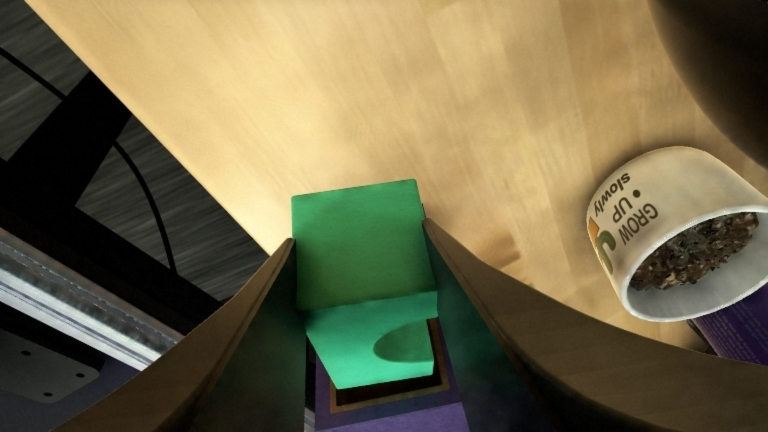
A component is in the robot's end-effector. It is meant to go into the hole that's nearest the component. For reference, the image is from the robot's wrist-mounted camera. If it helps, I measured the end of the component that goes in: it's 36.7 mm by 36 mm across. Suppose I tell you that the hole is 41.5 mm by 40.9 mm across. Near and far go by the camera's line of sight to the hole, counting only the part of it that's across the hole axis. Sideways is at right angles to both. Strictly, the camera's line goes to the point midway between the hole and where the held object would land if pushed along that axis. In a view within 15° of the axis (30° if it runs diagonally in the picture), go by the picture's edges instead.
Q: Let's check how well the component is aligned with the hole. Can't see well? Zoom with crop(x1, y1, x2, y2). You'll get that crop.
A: crop(190, 112, 510, 432)
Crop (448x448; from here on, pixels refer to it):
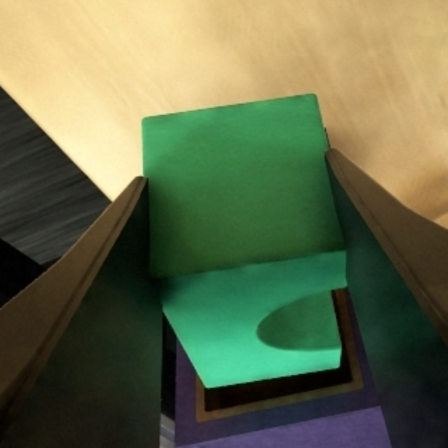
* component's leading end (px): (264, 314)
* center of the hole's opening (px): (271, 331)
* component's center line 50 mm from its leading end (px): (249, 235)
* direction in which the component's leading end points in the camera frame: [0.06, 0.56, 0.82]
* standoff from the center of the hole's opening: 9.5 mm
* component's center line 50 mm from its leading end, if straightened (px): (212, 197)
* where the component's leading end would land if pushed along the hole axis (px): (272, 332)
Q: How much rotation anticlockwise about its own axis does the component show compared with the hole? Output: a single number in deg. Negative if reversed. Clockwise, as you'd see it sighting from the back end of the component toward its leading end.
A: +1
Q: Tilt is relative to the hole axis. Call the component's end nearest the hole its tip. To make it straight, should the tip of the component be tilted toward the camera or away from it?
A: The tip should be tilted 16° toward the camera.
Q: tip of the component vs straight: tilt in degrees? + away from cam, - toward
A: +16°
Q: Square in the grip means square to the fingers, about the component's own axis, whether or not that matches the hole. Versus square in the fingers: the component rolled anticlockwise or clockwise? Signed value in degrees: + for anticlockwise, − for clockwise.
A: 0
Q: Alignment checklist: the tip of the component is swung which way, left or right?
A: left
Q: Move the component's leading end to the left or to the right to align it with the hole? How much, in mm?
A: left, 0.2 mm
